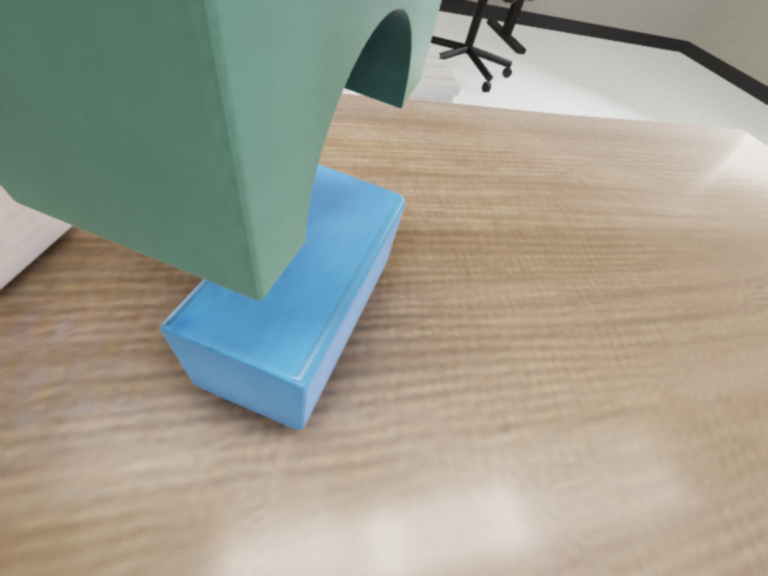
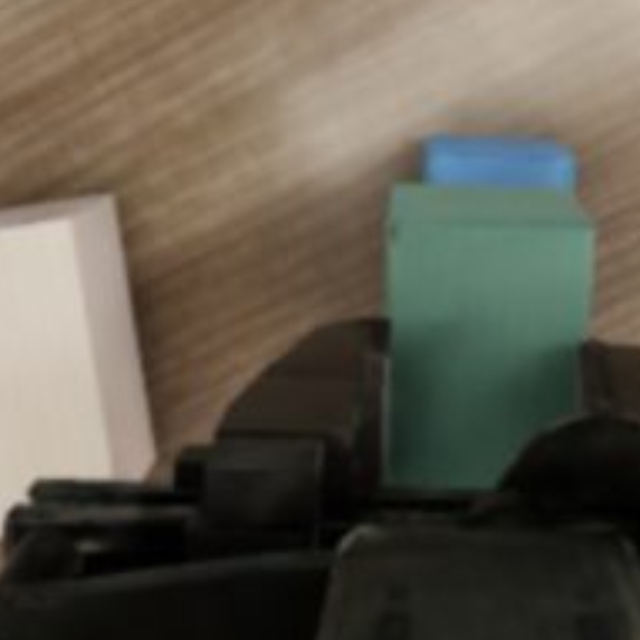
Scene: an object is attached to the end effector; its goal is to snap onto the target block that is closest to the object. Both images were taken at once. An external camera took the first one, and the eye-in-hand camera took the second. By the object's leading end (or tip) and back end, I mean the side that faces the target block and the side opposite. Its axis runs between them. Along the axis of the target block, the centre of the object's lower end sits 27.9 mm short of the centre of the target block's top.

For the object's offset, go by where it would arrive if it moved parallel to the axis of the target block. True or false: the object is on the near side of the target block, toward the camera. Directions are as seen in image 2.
False
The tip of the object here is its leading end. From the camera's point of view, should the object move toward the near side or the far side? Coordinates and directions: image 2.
Toward the near side.
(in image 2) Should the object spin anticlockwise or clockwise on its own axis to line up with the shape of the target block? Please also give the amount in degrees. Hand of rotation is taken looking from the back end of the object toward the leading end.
0°
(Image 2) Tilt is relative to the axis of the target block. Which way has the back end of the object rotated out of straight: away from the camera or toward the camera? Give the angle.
Away from the camera, 2°
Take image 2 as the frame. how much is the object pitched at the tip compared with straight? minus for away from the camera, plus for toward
+2°
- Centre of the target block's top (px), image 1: (309, 245)
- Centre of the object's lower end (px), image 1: (281, 124)
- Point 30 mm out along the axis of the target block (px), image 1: (310, 114)
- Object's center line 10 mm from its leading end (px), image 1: (276, 55)
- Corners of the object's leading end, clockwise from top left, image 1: (15, 205), (291, 36), (420, 82), (261, 306)
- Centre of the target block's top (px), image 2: (493, 306)
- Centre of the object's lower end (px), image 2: (473, 360)
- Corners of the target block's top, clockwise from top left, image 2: (426, 149), (576, 156), (557, 457), (410, 453)
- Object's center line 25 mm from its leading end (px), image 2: (476, 416)
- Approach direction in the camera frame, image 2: [-0.08, -0.12, 0.99]
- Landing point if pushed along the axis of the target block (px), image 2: (471, 316)
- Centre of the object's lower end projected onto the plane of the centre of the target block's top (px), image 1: (288, 244)
